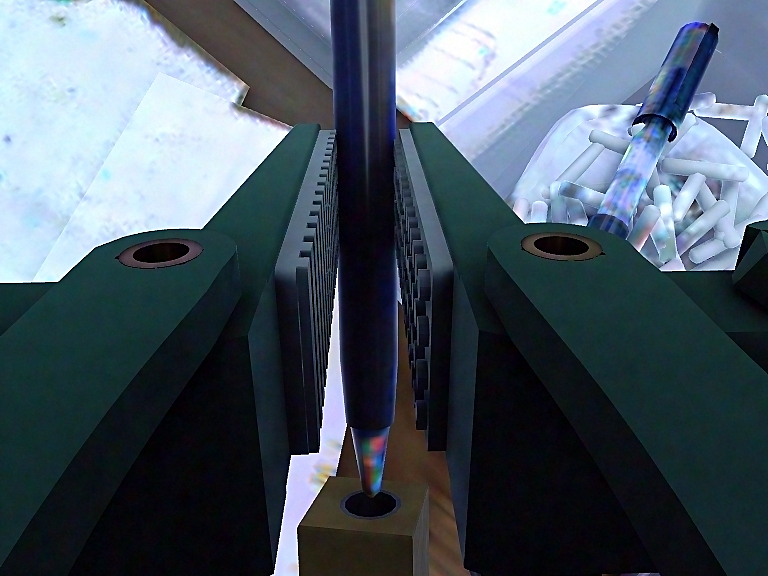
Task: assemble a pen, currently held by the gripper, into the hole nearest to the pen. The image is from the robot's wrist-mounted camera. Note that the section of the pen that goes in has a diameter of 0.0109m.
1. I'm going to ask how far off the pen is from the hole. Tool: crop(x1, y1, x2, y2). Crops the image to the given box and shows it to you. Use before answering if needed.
crop(300, 356, 520, 576)
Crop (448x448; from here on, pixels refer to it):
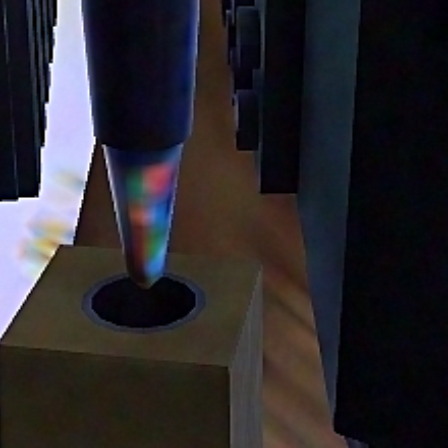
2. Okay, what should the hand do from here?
Swing the pen's tail end 4 degrees away from the viewer, pivoting on its leading end. Move the pen 1.7 mm away from the viewer. Then slide it straight in.
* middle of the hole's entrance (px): (143, 300)
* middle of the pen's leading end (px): (145, 286)
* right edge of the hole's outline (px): (196, 298)
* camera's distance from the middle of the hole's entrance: 15.0 cm
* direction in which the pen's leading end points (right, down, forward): [0.01, 0.97, 0.24]
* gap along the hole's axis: 2.5 mm
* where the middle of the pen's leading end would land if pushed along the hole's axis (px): (146, 308)
